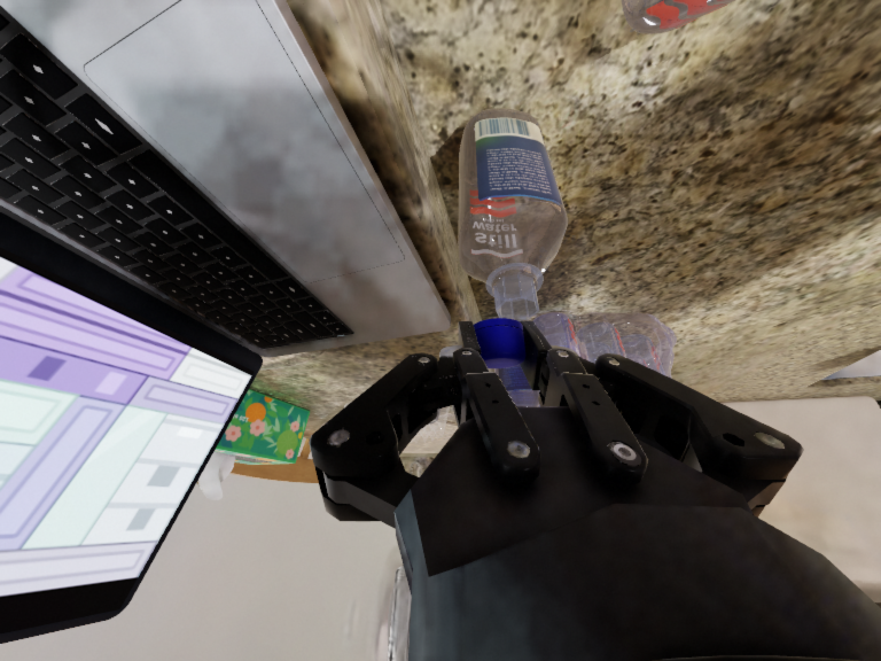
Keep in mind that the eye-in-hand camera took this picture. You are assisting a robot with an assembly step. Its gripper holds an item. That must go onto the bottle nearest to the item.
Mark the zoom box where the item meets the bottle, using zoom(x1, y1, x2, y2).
zoom(400, 260, 550, 410)
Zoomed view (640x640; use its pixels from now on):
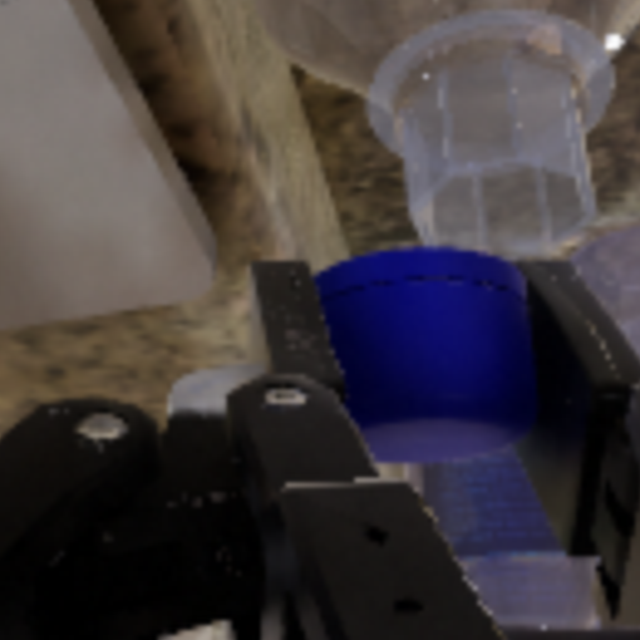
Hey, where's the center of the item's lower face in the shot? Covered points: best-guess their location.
(410, 290)
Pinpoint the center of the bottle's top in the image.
(502, 212)
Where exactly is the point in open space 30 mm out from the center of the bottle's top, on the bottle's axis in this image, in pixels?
(529, 422)
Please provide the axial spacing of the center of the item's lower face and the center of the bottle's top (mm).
7
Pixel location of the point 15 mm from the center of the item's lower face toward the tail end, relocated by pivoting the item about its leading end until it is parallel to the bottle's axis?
(418, 391)
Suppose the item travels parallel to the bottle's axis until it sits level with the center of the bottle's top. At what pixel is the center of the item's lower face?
(407, 248)
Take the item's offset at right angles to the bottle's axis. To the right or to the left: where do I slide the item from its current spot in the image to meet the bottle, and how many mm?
To the right, 13 mm
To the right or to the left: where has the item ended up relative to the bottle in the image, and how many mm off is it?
To the left, 13 mm
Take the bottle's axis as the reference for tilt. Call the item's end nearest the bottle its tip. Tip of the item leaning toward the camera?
Yes
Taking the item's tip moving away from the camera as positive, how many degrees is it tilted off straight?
-11°
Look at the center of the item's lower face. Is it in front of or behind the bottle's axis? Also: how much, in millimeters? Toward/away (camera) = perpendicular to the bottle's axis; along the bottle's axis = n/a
6 mm behind
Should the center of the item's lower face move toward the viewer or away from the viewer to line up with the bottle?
toward
